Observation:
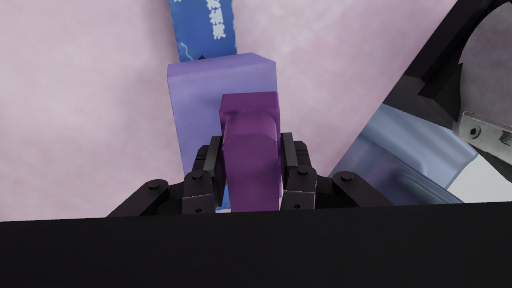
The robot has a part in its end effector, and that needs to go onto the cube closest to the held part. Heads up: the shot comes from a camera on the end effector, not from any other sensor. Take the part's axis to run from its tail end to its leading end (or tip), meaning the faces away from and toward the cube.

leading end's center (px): (253, 139)
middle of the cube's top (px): (229, 121)
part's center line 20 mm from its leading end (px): (252, 160)
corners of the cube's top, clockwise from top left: (165, 76), (276, 61), (283, 160), (184, 179)
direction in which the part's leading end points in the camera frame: [0.01, -0.58, 0.82]
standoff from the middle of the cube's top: 30 mm
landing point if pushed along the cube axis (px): (243, 125)
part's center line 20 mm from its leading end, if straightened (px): (261, 151)
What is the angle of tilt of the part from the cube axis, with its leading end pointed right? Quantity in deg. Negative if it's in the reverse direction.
13
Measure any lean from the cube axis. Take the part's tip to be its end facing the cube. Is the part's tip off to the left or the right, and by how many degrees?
The right, 13°
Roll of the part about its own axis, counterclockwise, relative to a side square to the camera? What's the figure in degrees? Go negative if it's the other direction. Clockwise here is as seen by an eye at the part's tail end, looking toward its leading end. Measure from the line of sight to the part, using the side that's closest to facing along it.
5
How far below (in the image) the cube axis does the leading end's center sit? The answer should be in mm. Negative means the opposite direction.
4
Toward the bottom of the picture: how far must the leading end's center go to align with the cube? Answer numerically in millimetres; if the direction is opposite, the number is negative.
-4
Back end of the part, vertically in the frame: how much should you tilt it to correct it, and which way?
16°, up
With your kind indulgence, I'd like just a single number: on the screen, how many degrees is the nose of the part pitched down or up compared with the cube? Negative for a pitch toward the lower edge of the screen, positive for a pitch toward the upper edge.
+16°
